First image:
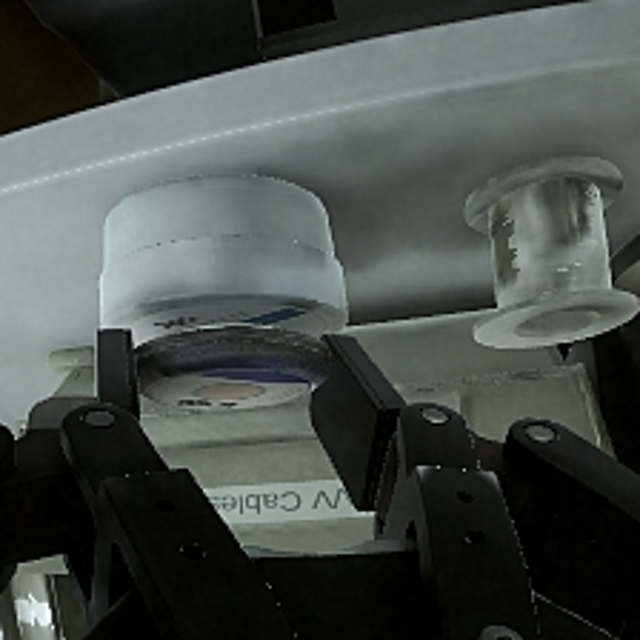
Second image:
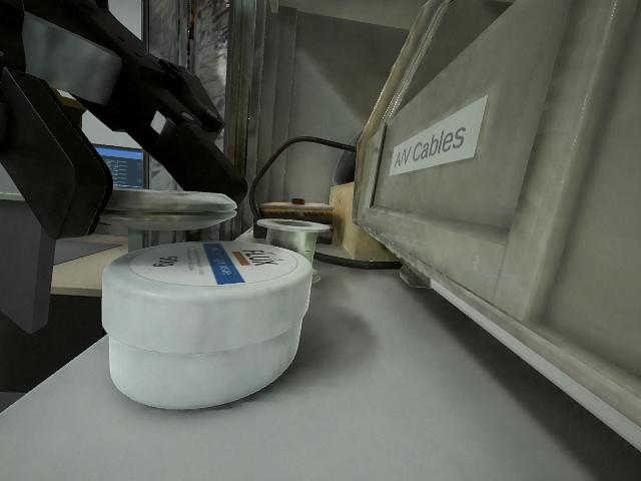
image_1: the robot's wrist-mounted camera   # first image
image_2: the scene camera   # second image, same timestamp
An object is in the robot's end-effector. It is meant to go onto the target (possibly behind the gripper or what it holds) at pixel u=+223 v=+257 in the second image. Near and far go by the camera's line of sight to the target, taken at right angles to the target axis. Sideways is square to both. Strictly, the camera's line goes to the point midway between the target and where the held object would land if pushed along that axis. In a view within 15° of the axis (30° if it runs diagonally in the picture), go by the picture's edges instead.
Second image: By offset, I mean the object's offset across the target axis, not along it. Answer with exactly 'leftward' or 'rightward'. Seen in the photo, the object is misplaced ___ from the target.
leftward
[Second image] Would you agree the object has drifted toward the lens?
No
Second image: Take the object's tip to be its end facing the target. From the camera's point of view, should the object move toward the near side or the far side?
Toward the near side.
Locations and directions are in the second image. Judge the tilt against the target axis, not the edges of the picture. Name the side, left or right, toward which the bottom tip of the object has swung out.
right
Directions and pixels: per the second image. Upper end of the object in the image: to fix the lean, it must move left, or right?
right
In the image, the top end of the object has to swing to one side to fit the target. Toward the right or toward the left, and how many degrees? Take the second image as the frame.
Toward the right, 2°
